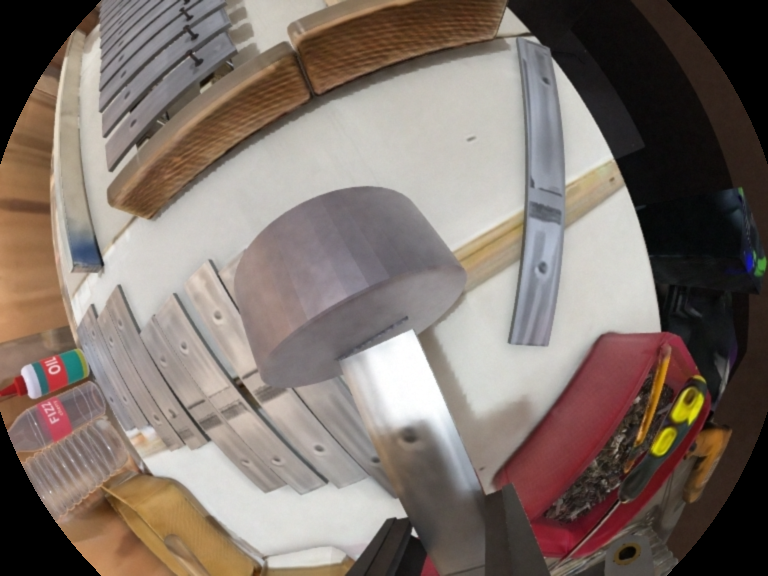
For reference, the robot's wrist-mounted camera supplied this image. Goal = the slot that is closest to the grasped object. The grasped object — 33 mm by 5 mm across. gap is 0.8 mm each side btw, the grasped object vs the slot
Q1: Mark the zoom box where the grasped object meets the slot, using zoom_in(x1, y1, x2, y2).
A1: zoom_in(230, 216, 590, 576)
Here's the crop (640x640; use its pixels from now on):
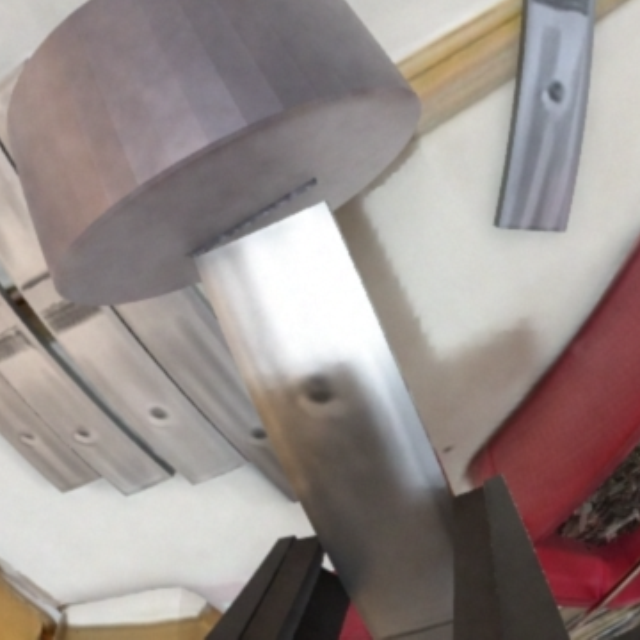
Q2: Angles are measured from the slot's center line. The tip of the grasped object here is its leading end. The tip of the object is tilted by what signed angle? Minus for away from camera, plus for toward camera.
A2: +6°
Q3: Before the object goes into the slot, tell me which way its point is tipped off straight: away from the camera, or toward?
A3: Toward
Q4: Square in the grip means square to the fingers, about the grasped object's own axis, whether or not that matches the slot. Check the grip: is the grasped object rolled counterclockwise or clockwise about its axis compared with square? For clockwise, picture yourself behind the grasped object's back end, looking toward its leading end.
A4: Clockwise
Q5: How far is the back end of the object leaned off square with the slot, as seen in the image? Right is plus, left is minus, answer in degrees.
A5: -6°
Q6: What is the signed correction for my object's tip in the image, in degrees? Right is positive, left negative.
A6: -6°
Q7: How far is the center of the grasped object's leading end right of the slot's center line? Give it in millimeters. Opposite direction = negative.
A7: 0
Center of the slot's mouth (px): (251, 219)
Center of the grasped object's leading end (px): (259, 231)
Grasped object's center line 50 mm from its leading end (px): (345, 431)
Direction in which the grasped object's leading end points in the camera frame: [-0.38, -0.88, 0.29]
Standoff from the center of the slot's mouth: 3 mm
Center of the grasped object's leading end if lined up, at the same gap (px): (257, 231)
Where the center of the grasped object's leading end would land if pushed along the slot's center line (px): (253, 219)
